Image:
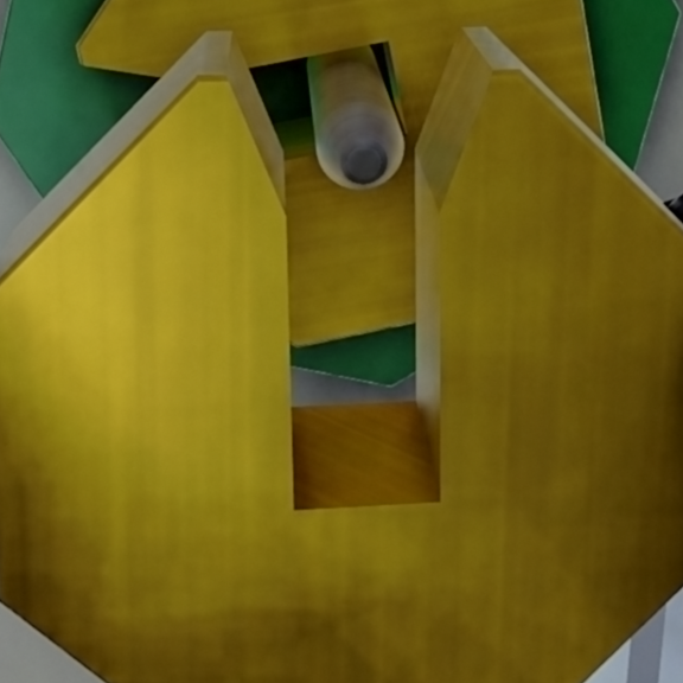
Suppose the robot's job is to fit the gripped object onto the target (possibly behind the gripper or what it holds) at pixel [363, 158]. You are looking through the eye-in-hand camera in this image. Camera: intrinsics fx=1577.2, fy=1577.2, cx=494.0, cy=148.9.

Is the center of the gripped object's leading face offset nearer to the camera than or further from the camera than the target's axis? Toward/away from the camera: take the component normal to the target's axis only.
Further

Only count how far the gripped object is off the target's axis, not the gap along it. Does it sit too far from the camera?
Yes.

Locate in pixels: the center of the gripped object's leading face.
(352, 344)

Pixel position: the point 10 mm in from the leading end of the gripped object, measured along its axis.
(362, 413)

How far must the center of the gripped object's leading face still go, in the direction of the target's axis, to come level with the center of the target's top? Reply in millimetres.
Unclear from nearly end-on: probably 5 to 16 mm. A side view would settle it.

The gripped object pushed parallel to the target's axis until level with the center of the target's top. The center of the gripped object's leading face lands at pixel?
(344, 287)

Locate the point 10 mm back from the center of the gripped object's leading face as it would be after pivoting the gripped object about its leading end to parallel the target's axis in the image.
(362, 414)
